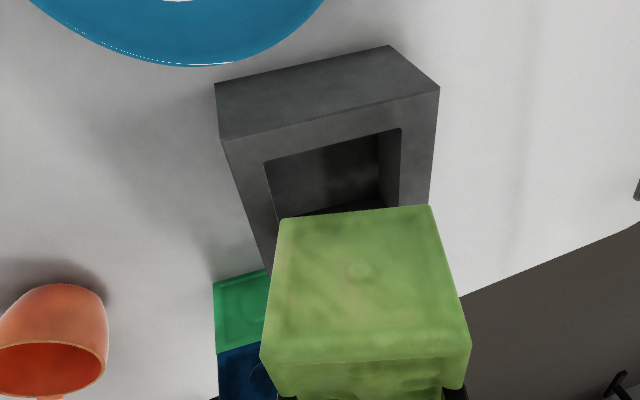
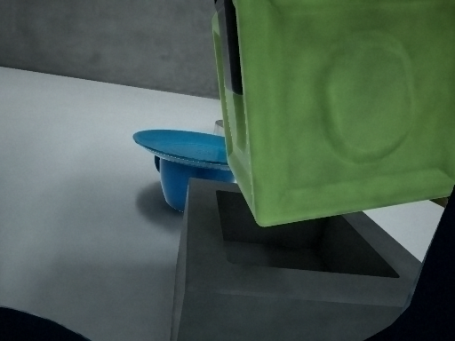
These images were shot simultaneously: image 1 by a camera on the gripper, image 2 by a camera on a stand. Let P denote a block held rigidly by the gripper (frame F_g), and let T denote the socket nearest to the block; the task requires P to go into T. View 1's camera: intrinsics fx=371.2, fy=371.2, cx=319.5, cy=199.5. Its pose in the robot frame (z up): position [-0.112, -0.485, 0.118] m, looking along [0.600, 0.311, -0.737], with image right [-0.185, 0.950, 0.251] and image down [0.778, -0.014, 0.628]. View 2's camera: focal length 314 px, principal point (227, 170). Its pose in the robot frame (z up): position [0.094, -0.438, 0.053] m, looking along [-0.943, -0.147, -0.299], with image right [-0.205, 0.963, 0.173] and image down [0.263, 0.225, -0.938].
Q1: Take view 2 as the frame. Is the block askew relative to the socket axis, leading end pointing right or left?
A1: right
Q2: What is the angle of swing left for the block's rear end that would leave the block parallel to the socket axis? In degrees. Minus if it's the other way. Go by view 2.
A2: -15
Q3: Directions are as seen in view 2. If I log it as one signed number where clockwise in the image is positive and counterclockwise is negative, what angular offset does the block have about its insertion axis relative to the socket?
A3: -2°
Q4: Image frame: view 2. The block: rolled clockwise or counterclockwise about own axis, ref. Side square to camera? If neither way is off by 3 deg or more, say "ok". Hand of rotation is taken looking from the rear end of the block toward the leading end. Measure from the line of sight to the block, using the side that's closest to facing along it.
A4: counterclockwise
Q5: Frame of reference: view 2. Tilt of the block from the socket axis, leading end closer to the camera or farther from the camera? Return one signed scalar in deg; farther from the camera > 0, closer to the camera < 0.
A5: 6
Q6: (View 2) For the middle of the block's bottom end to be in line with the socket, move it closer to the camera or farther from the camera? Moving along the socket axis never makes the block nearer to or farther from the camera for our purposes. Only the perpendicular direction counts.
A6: farther
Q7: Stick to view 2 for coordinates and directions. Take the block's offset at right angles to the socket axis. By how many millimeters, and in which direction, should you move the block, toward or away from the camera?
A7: 11.1 mm away from the camera
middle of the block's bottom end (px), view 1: (359, 257)
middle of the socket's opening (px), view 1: (339, 197)
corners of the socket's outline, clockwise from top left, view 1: (261, 161), (401, 126), (398, 225), (287, 256)
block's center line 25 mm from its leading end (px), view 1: (363, 311)
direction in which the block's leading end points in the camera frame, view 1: [0.03, -0.66, 0.75]
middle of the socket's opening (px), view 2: (292, 226)
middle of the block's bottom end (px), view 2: (321, 177)
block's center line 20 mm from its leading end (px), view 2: (320, 115)
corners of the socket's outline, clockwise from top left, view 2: (214, 189), (330, 204), (404, 279), (227, 263)
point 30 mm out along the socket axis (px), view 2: (312, 150)
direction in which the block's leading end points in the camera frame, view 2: [0.10, 0.95, 0.31]
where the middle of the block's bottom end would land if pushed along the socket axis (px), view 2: (302, 243)
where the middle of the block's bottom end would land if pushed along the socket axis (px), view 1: (341, 217)
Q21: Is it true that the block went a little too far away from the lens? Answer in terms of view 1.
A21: Yes
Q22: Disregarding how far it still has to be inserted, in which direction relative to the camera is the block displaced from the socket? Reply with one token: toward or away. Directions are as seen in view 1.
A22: away
